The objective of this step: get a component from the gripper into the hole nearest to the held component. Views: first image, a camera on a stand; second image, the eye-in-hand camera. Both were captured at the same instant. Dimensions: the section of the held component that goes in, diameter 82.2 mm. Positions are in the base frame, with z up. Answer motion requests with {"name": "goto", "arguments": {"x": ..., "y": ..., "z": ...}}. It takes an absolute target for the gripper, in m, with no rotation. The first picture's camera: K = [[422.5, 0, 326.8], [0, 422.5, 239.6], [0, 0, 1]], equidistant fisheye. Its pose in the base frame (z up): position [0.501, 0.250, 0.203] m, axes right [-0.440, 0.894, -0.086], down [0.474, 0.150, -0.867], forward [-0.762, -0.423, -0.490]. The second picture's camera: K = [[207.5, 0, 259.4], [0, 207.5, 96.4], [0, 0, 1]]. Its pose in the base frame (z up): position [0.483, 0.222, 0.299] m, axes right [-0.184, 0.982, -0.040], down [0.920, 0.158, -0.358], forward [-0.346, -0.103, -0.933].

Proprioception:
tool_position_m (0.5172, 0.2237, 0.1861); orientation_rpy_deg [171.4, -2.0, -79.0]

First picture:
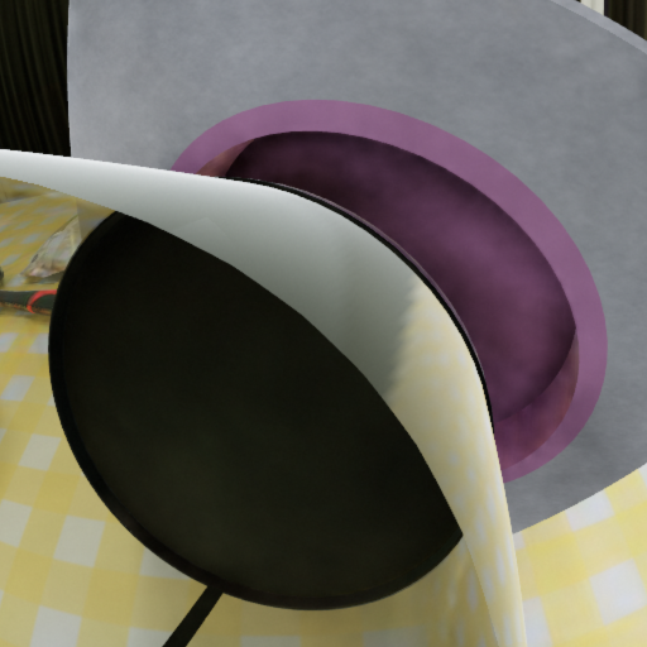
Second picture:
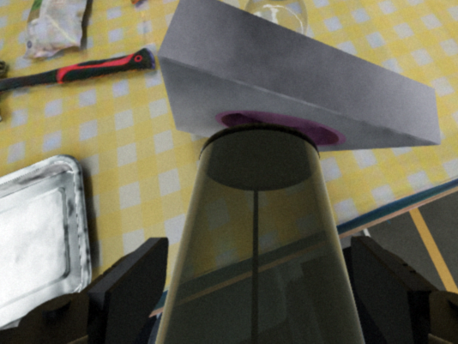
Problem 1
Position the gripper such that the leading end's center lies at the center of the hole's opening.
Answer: {"name": "goto", "arguments": {"x": 0.4956, "y": 0.2333, "z": 0.1873}}
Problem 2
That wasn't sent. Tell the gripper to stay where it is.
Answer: {"name": "goto", "arguments": {"x": 0.5172, "y": 0.2237, "z": 0.1861}}
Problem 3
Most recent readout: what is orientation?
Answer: [171.4, -2.0, -79.0]
